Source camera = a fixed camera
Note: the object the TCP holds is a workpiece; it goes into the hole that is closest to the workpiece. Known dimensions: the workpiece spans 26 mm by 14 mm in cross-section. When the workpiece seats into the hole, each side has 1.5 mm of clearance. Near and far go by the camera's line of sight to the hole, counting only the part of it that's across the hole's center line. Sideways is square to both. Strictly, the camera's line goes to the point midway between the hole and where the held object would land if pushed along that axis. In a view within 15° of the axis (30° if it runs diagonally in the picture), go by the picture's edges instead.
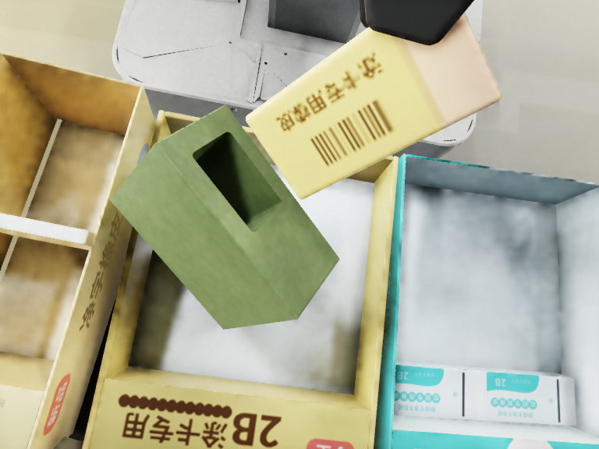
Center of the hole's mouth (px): (240, 181)
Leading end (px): (281, 152)
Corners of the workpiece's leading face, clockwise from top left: (242, 118), (263, 105), (313, 181), (299, 202)
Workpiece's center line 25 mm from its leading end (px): (359, 105)
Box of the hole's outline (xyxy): [190, 130, 284, 234]
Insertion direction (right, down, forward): [-0.63, 0.27, 0.73]
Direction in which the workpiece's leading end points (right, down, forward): [-0.78, 0.36, 0.52]
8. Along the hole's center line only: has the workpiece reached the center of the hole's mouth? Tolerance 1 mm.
No
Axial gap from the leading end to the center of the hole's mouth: 18 mm
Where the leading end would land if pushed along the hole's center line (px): (246, 177)
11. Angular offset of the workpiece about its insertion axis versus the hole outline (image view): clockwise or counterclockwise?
counterclockwise
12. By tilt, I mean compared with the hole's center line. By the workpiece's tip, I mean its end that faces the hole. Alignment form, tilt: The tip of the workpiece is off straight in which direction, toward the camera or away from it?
The tip is off straight by 15° toward the camera.
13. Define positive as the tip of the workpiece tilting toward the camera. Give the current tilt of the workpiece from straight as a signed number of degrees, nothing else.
15
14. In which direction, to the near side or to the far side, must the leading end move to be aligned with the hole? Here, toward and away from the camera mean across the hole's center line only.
Near side
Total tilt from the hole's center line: 15°
